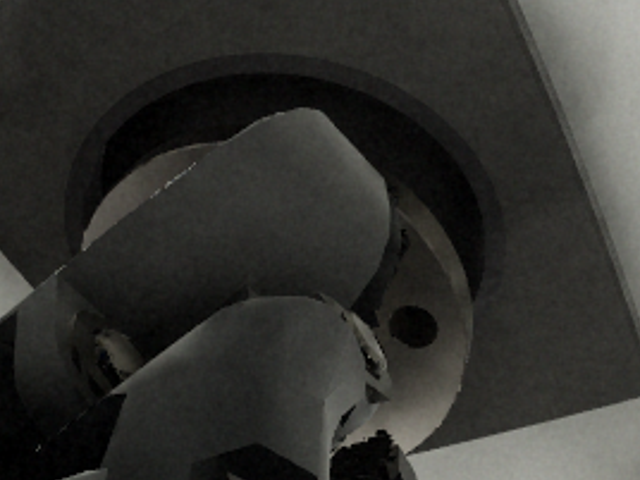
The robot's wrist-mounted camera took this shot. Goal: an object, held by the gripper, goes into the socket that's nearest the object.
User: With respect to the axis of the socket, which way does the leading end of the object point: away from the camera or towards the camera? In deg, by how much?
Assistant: 6 degrees away

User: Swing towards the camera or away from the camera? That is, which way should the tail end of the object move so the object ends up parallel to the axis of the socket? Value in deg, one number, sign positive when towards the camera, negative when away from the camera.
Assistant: -6

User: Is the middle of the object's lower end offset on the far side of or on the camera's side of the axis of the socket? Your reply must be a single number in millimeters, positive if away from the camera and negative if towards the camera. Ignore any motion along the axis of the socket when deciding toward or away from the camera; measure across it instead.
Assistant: +0.6

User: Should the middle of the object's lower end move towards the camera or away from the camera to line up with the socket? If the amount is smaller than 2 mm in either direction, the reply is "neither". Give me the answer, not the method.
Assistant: neither

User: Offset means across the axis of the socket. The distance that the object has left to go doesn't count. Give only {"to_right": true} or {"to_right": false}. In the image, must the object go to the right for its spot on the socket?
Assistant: {"to_right": false}

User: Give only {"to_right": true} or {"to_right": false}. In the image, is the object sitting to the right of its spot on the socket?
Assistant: {"to_right": true}

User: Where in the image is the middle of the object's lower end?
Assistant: [274, 305]

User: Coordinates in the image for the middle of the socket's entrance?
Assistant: [279, 253]

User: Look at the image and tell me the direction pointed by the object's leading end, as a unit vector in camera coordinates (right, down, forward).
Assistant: [0.29, -0.58, 0.76]

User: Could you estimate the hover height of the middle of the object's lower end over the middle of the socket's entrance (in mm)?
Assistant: 10.8

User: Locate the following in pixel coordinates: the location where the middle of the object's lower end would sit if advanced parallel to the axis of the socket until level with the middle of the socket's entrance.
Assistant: [284, 257]

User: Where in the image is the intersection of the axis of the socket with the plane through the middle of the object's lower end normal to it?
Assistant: [270, 301]

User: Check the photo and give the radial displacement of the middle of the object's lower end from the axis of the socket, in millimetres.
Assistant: 1.0
